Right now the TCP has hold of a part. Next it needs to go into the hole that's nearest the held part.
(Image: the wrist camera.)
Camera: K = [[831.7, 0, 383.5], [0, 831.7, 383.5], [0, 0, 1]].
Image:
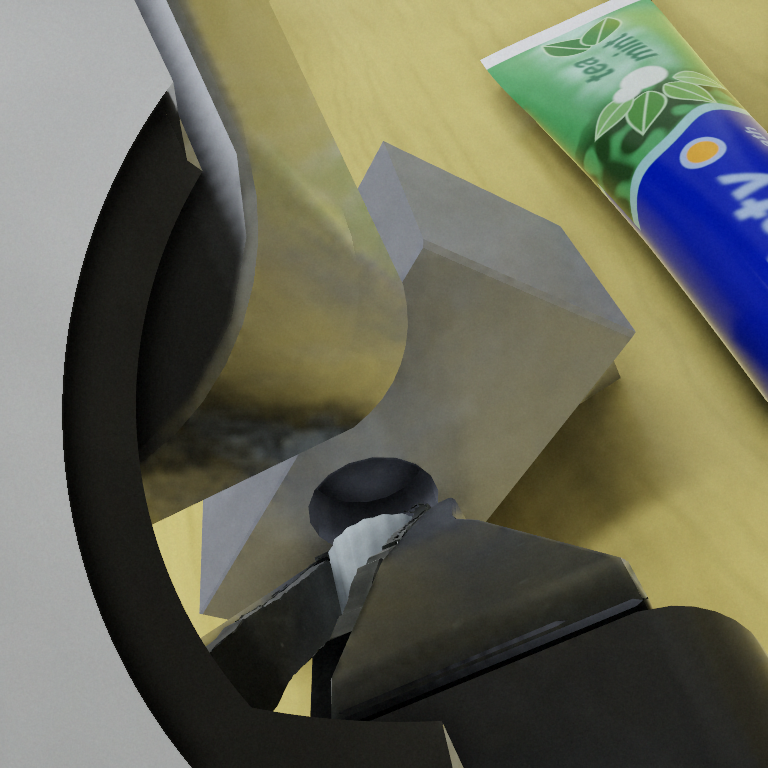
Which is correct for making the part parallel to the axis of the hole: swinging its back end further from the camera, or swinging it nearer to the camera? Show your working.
If it were straight, the part would be seen about 49° from end-on
It's seen about 54° from end-on
Its back end leans 54 - 49 = 5° further from the camera, so its leading end points nearer to the camera
=> Nearer
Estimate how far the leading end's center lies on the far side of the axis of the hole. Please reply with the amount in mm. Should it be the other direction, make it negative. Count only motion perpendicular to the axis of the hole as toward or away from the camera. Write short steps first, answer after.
Leading end at x=383, y=547, hole at x=374, y=506
Gap along the axis ≈ 4.5 mm
Pushed straight in, it lands at x=379, y=526
Its miss has a component of 20.2 px further from the camera
Scale that way ≈ 4.38 px/mm
Offset = 20.2 / 4.38 = 4.6 mm
=> +4.6
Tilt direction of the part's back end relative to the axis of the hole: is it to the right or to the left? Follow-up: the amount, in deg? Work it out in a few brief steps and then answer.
Leading end at x=383, y=547
10 mm back along its center line: x=394, y=601
If it were straight, that would be at x=393, y=598
The difference has a component of 0.7 px to the right
At about 6.79 px/mm, that's 0.7 / 6.79 = 0.1 mm
Its back end leans asin(0.1 / 10) = 1° that way, so its leading end points to the left
=> 1° right
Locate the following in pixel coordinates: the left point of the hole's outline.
x=309, y=519
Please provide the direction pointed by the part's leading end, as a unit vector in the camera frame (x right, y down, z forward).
[-0.17, -0.66, 0.73]
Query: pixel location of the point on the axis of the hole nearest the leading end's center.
x=378, y=527
